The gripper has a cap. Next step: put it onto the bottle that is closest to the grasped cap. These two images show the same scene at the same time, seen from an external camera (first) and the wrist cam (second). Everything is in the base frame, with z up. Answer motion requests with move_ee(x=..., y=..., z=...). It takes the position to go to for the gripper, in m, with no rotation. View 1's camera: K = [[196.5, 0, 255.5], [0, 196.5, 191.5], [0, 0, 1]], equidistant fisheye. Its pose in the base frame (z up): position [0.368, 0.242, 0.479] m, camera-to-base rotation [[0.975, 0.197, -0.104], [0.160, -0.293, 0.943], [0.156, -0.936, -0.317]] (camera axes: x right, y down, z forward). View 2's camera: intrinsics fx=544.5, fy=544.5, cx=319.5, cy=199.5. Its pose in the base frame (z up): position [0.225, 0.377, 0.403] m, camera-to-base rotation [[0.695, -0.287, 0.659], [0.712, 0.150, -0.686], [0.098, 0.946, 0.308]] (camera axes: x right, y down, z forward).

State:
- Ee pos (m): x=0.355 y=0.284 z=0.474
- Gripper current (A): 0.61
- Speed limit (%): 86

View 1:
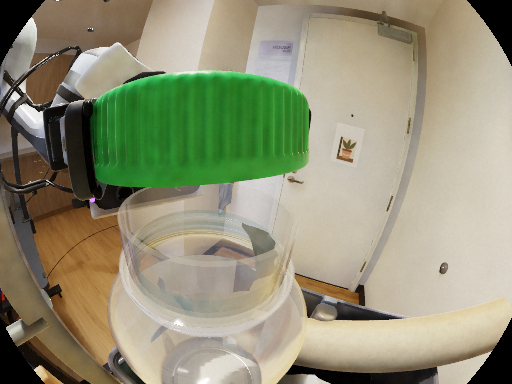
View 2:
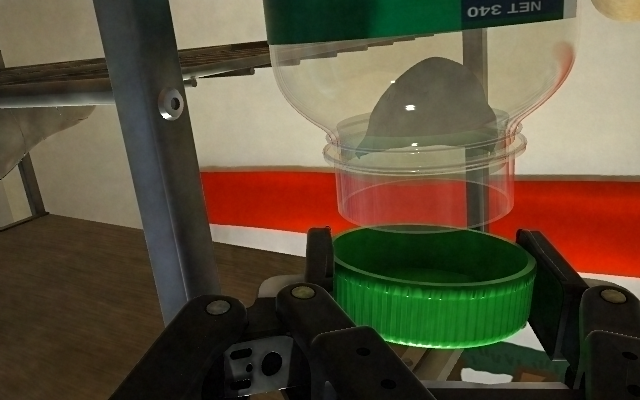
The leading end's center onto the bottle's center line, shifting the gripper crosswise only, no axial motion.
move_ee(x=0.360, y=0.280, z=0.474)
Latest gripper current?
0.61 A
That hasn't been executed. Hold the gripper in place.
move_ee(x=0.355, y=0.284, z=0.474)
